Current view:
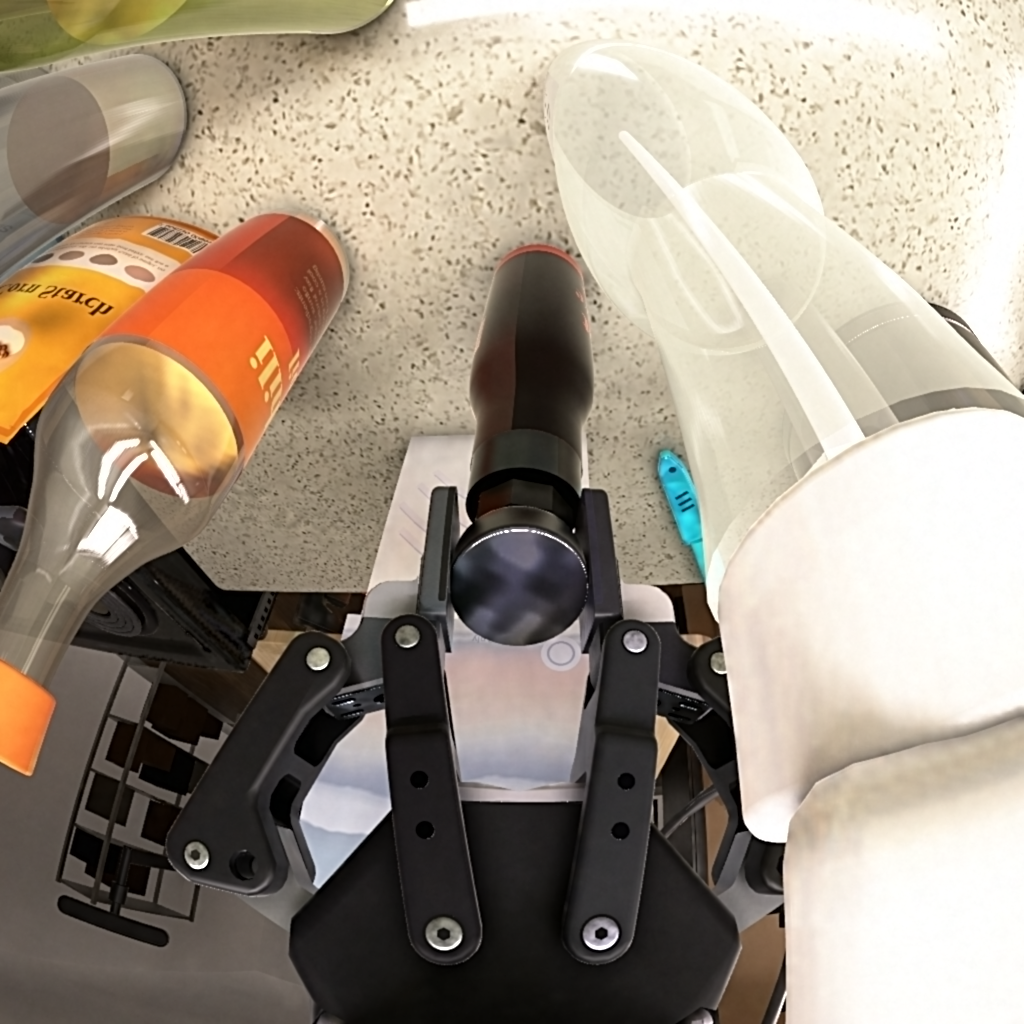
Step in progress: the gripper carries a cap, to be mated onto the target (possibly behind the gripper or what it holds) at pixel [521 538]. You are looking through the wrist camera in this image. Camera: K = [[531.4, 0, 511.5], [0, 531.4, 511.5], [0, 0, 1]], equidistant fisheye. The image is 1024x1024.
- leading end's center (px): [518, 565]
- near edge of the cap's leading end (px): [520, 504]
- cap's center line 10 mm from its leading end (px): [518, 585]
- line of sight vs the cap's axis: 28°
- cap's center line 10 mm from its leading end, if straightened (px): [515, 599]
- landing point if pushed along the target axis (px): [520, 531]
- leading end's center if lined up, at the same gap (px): [519, 572]
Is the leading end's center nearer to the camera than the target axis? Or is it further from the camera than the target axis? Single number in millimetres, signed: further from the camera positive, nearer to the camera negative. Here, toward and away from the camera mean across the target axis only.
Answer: -3
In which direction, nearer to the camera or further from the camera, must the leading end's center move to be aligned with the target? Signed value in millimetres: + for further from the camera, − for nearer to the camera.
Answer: +3
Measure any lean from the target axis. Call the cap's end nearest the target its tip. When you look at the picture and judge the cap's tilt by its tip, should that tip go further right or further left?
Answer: The tip should go further right.
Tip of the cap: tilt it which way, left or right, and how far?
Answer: 3° to the right
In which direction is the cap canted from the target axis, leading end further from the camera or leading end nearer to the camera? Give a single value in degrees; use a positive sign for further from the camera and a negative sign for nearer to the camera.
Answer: +26
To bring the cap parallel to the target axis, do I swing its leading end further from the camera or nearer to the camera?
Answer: nearer
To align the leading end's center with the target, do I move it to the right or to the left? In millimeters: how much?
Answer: 0 mm
